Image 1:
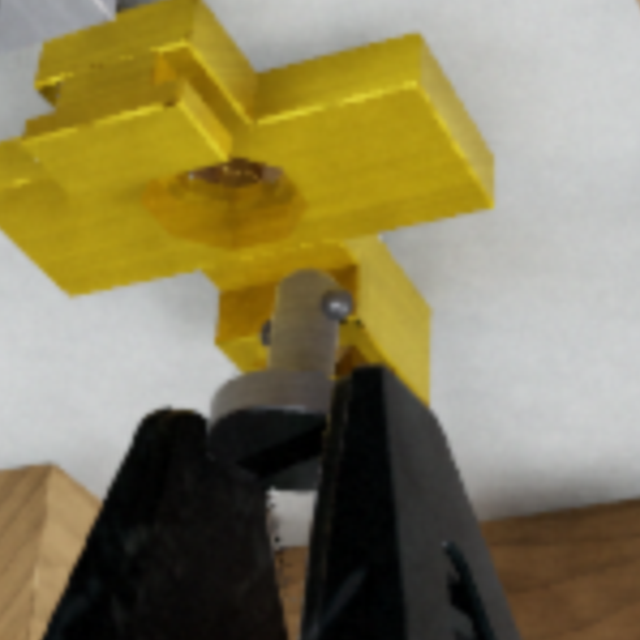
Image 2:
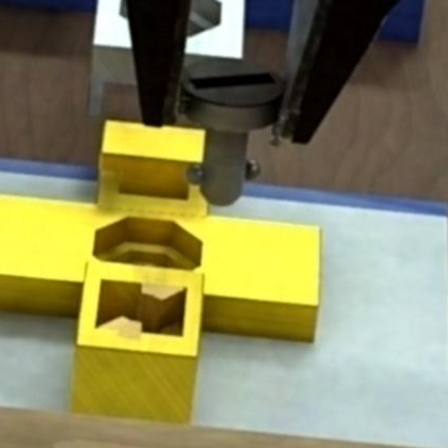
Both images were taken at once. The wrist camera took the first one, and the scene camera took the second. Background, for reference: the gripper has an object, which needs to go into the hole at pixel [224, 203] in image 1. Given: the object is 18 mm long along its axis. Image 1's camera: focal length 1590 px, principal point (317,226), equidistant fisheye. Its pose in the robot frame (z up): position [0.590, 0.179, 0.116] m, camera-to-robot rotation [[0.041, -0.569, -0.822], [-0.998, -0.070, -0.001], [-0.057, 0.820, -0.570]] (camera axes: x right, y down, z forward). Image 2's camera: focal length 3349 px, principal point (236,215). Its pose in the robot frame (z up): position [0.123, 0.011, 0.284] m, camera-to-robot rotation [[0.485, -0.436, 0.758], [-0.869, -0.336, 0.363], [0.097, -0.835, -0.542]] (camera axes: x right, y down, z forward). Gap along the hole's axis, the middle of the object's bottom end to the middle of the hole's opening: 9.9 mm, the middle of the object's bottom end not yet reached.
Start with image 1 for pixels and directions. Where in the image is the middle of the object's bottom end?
(310,280)

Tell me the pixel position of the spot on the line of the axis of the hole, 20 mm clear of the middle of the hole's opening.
(204,384)

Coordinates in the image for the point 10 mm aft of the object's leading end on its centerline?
(299,371)

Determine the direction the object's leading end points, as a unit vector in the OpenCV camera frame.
[0.09, -0.78, 0.62]

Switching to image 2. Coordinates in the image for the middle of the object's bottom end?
(219,200)

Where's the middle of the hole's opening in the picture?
(147,248)

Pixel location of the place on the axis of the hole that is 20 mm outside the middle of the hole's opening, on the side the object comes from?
(159,125)

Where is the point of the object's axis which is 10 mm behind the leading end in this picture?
(226,135)

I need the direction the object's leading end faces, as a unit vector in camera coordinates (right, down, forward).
[-0.09, 0.87, 0.48]

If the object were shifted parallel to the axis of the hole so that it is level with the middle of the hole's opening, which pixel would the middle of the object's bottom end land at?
(213,260)

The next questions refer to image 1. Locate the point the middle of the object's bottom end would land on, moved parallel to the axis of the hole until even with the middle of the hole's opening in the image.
(316,192)

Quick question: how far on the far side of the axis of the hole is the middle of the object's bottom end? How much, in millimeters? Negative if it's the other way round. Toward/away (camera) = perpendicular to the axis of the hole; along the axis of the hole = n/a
-3

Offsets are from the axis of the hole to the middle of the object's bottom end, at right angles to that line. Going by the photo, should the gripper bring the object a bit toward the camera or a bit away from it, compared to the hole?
A bit away from the camera, 3 mm.

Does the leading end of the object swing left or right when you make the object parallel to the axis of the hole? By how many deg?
2.3° left

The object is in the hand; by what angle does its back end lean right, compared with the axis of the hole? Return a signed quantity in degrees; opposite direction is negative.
-2.3

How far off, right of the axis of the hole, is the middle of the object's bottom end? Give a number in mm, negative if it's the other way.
9

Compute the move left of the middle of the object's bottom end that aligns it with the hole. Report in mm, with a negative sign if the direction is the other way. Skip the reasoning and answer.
9

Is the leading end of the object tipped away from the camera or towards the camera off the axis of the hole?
away

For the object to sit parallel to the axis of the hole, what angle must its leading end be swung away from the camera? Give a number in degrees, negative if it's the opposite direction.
-3.3
